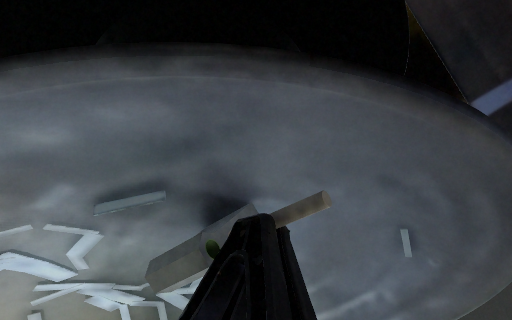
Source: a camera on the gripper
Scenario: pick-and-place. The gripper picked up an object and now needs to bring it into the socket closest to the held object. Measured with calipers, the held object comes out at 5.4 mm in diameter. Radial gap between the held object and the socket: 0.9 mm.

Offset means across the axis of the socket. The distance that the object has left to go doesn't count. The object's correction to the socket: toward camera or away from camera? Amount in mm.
Away from camera, 3.2 mm.

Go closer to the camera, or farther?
Farther.

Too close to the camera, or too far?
Too close.

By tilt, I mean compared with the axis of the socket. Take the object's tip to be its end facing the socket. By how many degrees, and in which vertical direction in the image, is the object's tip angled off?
3.3° up

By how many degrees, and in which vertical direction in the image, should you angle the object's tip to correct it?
3.3° down

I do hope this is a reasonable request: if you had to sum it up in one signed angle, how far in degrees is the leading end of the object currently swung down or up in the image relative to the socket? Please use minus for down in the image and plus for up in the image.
+3.3°
